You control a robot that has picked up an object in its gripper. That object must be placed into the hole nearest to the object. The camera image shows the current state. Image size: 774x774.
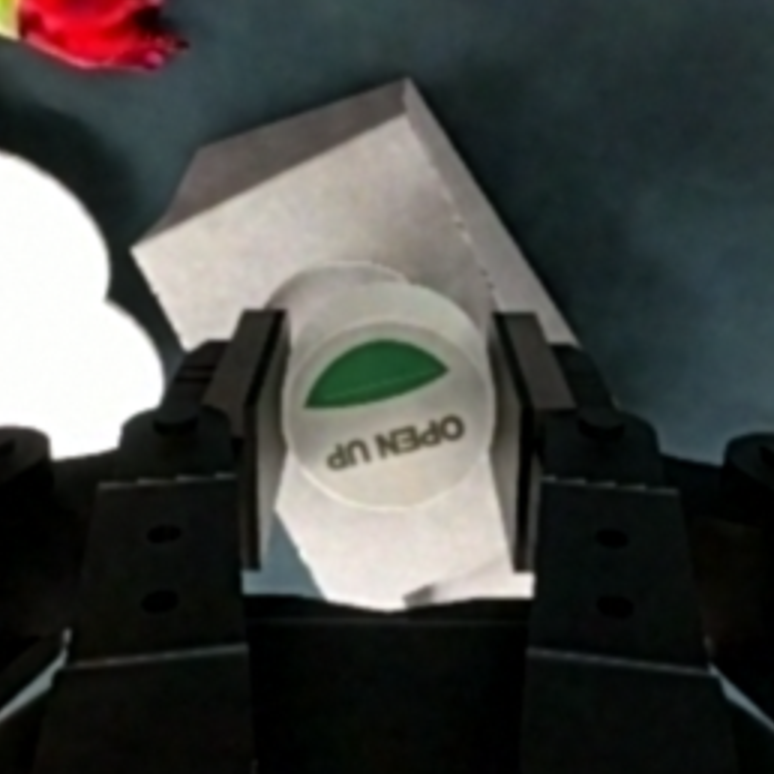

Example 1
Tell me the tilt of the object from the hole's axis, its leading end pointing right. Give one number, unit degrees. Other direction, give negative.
0
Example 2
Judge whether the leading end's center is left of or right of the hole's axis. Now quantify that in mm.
Right, 7.0 mm
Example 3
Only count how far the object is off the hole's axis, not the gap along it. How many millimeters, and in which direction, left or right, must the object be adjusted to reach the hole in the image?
7.0 mm, left
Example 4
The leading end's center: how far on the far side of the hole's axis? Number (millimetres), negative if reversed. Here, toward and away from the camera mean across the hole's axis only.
-7.8
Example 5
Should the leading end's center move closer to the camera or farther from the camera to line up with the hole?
Farther
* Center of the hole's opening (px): (348, 355)
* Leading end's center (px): (388, 377)
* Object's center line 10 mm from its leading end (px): (388, 405)
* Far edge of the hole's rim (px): (345, 447)
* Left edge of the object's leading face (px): (287, 373)
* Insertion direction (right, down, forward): [-0.01, -0.19, 0.98]
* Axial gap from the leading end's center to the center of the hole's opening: 32.9 mm
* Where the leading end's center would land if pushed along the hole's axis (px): (386, 316)
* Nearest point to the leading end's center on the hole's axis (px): (342, 423)
